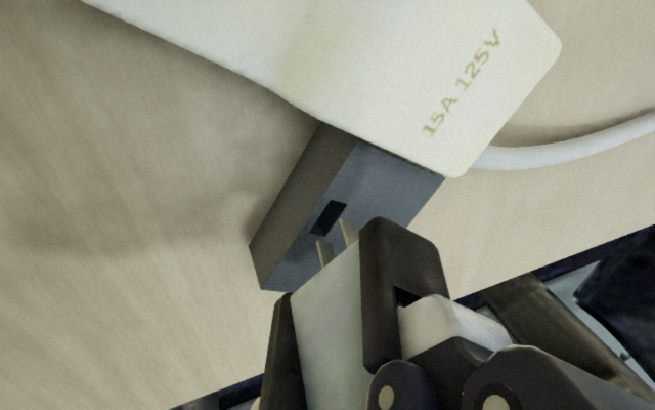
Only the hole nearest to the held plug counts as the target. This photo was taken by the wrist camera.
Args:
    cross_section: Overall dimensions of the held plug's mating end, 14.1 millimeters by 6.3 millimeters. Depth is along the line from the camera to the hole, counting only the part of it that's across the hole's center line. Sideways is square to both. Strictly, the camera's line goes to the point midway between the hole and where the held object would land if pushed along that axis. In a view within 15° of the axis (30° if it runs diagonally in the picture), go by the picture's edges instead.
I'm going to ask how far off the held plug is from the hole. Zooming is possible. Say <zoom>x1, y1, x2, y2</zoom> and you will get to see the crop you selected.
<zoom>250, 110, 470, 330</zoom>
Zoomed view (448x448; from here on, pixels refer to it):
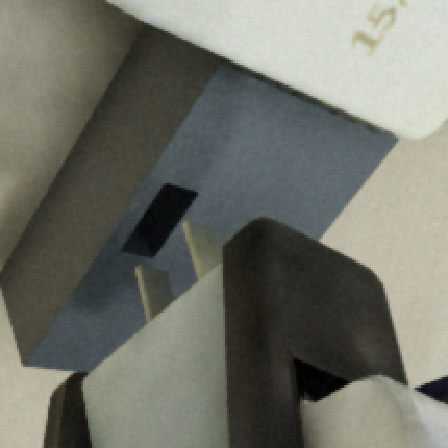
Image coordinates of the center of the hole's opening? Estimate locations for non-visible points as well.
(159, 222)
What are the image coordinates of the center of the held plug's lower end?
(174, 247)
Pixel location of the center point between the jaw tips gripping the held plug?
(202, 329)
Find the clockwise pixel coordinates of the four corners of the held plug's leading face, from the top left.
(133, 267), (186, 218), (216, 227), (163, 274)
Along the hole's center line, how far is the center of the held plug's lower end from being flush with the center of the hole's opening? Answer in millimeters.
7.6 mm
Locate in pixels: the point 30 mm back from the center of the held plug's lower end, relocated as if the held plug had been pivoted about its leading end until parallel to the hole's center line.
(258, 396)
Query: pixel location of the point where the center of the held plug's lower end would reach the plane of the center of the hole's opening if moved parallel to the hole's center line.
(157, 218)
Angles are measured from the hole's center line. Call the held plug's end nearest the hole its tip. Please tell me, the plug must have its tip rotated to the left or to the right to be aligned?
To the left.
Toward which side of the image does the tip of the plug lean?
Right
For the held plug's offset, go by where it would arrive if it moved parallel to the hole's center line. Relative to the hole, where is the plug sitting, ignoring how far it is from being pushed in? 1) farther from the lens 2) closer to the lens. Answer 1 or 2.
2
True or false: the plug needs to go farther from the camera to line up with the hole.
True
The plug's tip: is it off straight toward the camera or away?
Toward, by 7°.
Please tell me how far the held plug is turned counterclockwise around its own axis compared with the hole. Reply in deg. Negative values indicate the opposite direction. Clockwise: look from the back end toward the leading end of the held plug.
-1
